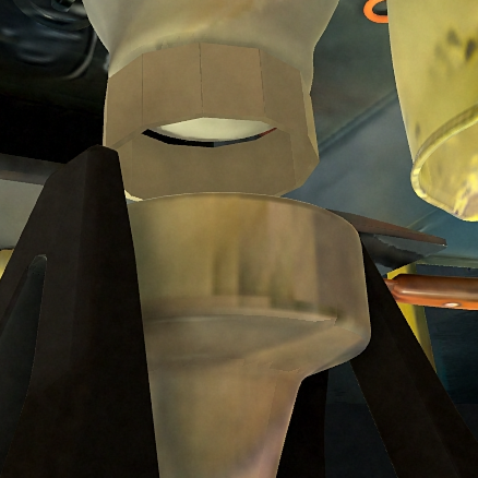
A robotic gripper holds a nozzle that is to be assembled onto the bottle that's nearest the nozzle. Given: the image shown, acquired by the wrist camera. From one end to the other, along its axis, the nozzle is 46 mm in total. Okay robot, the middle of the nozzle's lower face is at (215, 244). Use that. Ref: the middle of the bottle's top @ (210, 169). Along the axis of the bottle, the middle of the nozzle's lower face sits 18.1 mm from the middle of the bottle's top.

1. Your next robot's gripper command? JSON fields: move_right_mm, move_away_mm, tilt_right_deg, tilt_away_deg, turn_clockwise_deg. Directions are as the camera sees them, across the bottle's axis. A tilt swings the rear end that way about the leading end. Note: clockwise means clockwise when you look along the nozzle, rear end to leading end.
{"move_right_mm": -0.3, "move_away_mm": 10.1, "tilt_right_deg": 0, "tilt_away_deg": 1, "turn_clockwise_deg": 0}
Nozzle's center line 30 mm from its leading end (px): (226, 458)
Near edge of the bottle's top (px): (207, 113)
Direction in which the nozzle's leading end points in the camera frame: [-0.06, -0.86, 0.51]
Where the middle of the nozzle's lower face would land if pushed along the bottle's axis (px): (210, 142)
